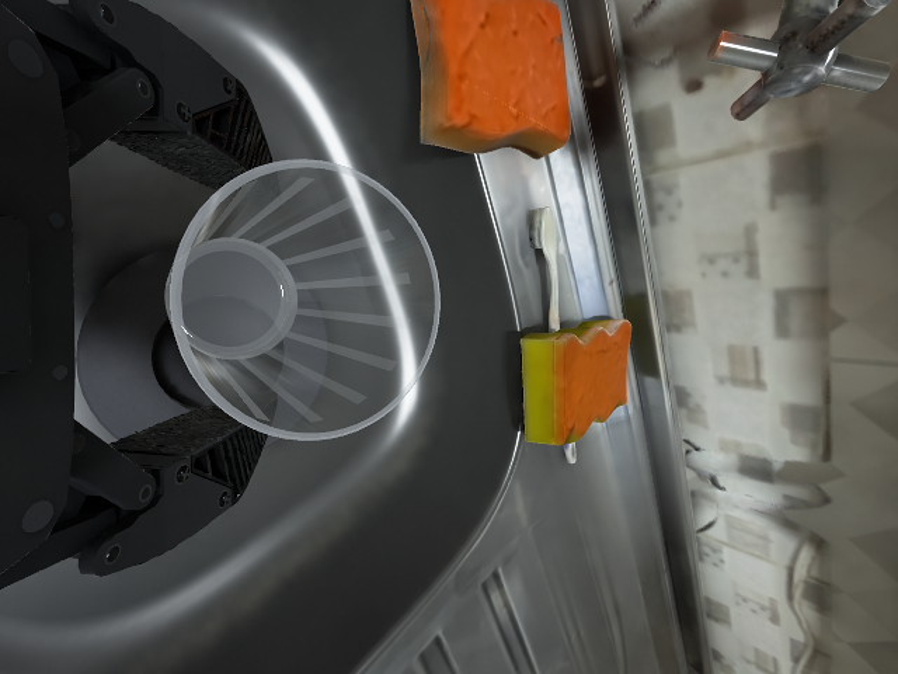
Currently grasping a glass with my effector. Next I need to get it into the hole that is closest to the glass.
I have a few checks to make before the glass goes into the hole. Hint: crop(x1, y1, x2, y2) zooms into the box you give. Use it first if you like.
crop(100, 120, 450, 470)
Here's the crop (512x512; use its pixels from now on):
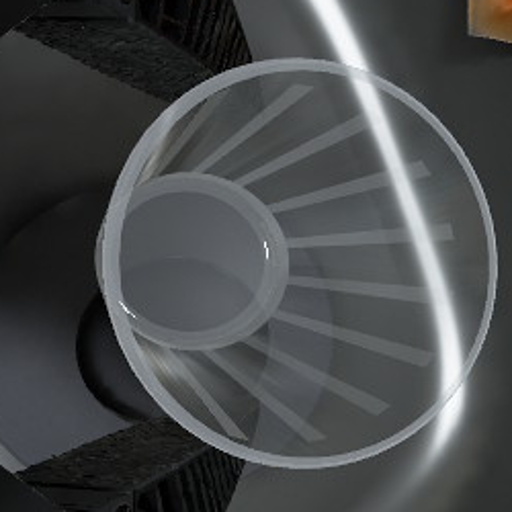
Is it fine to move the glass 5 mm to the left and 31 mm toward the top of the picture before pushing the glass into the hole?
Not yet. That move goes the wrong way. Shift the glass 5 mm to the left and 31 mm toward the bottom of the picture. Then slide it straight in.
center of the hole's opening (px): (181, 344)
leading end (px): (193, 262)
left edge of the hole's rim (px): (75, 351)
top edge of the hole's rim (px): (177, 256)
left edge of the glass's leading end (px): (98, 262)
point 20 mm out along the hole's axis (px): (194, 349)
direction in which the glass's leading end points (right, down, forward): [-0.65, -0.08, 0.76]
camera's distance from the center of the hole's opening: 26.6 cm
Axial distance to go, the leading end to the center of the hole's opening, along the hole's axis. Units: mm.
Unclear when looking along the axis: roughly 0 to 20 mm. A look from the side would settle it.
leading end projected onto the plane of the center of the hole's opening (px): (192, 262)
